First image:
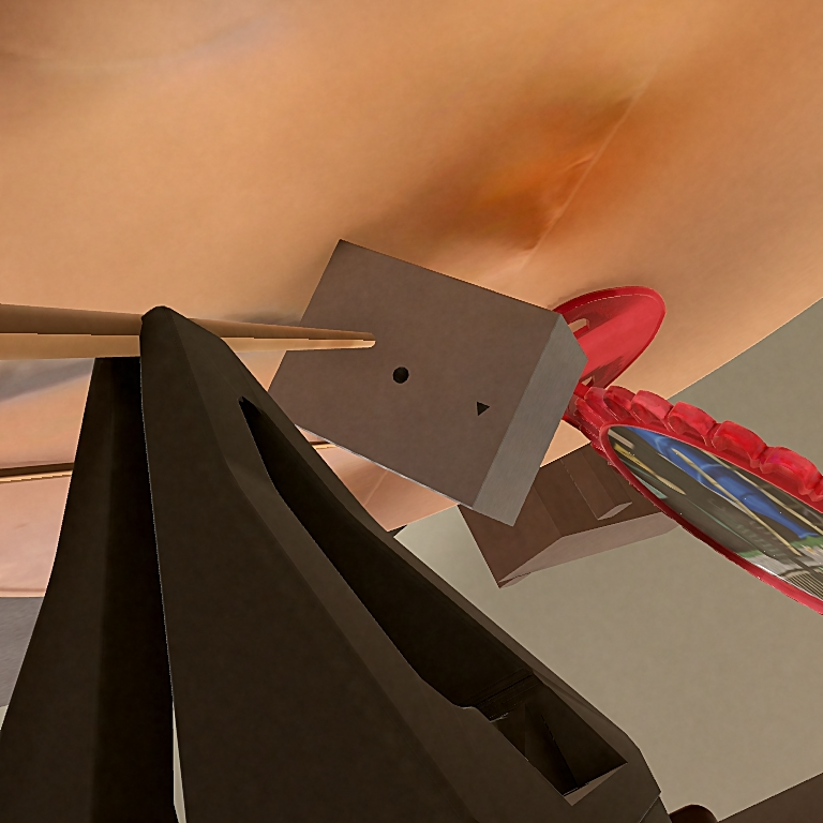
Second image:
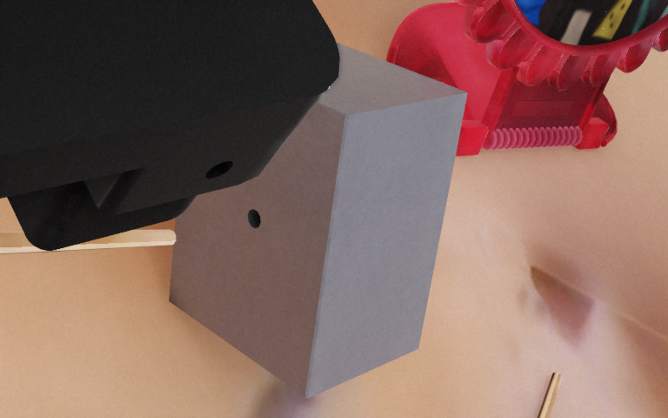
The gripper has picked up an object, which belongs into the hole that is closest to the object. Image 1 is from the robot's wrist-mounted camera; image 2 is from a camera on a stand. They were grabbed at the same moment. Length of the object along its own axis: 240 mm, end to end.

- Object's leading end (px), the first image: (368, 340)
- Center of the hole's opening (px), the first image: (400, 375)
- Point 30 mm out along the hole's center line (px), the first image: (358, 344)
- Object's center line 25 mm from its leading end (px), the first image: (344, 339)
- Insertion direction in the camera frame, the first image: [0.36, 0.23, 0.90]
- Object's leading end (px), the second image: (169, 237)
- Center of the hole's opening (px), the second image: (254, 218)
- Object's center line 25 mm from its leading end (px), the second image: (101, 239)
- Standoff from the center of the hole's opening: 25 mm
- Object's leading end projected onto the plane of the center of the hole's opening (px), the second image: (246, 217)
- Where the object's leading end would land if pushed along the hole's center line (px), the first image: (402, 365)
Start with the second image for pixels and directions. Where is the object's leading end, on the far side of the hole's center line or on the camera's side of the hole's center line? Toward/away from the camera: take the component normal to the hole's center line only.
Far side
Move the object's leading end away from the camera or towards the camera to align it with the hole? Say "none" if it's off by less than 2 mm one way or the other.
Towards
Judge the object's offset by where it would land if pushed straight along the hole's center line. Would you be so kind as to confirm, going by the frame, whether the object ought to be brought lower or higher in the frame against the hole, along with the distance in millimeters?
Lower, 1 mm
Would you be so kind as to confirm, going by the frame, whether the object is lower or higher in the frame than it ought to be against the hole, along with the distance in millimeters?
Higher, 1 mm
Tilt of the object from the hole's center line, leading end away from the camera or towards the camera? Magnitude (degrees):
19° away
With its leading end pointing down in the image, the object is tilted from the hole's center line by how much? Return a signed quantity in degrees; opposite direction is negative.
8
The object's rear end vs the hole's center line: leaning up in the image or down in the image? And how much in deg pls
8° up
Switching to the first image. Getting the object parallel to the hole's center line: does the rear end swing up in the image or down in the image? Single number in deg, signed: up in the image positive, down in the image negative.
18
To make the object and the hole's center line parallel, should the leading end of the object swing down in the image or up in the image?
Down
